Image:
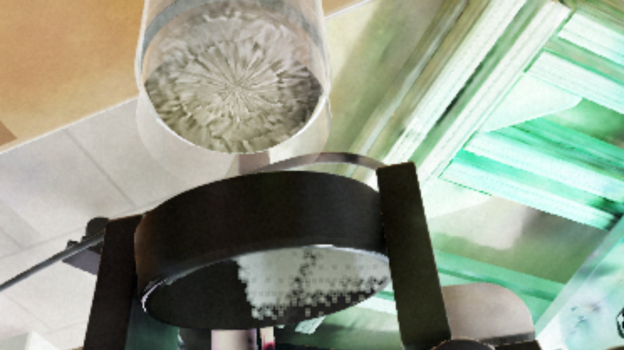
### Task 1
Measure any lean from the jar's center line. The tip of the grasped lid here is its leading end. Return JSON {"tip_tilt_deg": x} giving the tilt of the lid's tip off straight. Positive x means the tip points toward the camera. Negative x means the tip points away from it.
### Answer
{"tip_tilt_deg": 18.8}

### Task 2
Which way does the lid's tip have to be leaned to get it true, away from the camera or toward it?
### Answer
Away

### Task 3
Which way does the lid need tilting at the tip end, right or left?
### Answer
Right

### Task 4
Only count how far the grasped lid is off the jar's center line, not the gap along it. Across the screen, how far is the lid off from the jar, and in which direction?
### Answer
4.9 mm to the right
